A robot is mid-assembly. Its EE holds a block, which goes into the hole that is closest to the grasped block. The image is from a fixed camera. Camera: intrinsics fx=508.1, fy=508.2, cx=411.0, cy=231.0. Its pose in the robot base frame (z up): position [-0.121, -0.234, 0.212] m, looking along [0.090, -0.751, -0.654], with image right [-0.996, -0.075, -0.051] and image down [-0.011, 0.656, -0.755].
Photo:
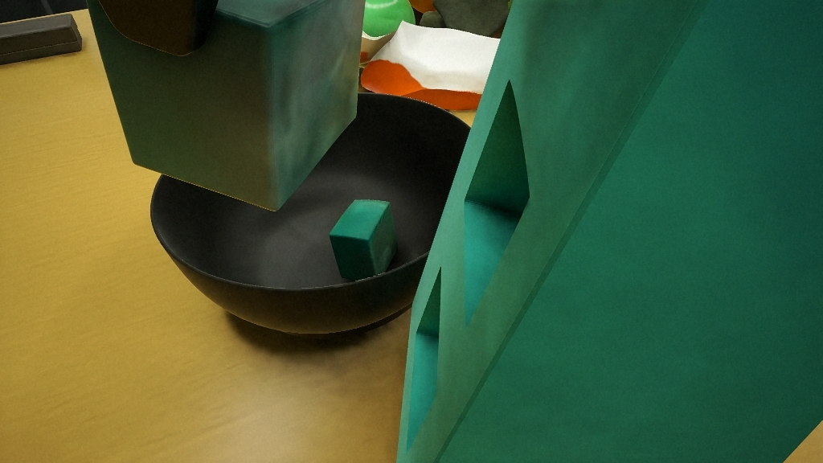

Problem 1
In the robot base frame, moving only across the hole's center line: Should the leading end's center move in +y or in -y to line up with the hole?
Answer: -y
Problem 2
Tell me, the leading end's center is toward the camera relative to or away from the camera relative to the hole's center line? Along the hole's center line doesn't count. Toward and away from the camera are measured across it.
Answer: Toward
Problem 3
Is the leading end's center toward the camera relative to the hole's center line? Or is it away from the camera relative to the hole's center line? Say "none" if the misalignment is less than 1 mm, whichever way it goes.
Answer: Toward
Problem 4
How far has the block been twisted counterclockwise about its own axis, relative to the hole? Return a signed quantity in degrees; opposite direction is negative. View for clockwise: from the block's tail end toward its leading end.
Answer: +1.2
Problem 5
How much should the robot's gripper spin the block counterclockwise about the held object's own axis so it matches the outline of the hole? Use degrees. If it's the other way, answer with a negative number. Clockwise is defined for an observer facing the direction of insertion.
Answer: -1.2
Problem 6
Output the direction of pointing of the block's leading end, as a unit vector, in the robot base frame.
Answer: [-0.96, 0.20, -0.21]
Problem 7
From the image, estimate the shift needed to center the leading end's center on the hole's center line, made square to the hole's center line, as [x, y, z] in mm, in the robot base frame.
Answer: [5.4, -6.2, -20.5]
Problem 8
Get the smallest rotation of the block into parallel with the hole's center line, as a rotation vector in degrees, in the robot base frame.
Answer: [-3, -2, 11]
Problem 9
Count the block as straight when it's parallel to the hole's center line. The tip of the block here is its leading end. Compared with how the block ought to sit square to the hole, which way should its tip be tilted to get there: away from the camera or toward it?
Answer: Away from the camera
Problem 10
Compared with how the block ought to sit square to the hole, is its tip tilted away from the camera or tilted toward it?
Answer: Toward it
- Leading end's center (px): (332, 85)
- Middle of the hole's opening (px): (488, 199)
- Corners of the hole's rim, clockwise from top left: (511, 69), (531, 196), (463, 337), (464, 200)
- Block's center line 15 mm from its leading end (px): (253, 63)
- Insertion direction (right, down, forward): [0.98, 0.20, 0.08]
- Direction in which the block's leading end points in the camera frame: [0.95, 0.30, -0.10]
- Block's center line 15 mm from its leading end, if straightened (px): (246, 66)
